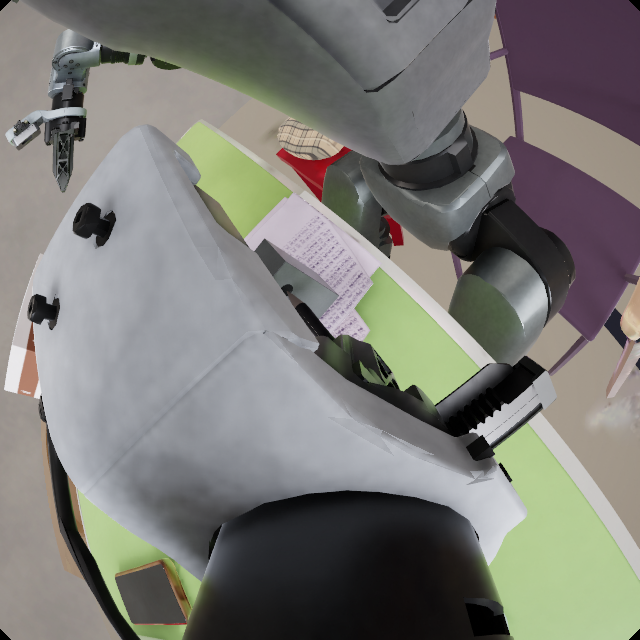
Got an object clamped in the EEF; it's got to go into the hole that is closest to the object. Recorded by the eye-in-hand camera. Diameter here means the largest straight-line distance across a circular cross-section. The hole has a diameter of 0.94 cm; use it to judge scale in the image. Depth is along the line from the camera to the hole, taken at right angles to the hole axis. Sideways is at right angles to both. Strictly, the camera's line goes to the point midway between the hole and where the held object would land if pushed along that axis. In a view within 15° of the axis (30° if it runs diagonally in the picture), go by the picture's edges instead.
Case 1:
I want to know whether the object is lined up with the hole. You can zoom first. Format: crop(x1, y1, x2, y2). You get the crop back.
crop(240, 250, 340, 350)
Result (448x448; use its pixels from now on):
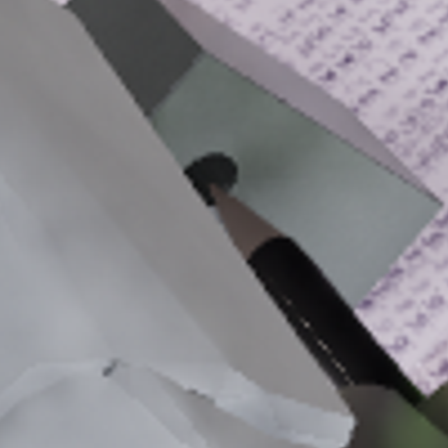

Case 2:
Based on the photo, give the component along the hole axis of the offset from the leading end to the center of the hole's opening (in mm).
1 mm

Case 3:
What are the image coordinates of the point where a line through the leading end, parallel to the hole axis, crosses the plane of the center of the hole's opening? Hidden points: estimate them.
(209, 182)

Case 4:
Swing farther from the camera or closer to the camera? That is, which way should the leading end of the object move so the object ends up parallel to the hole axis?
farther

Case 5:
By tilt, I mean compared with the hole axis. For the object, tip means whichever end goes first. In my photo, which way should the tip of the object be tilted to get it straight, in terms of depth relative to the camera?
Away from the camera

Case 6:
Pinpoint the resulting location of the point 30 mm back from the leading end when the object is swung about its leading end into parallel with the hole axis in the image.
(325, 325)

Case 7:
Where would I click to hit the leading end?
(211, 185)

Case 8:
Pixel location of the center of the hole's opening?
(206, 182)

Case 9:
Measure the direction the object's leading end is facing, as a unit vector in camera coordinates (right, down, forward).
[-0.54, -0.65, 0.54]
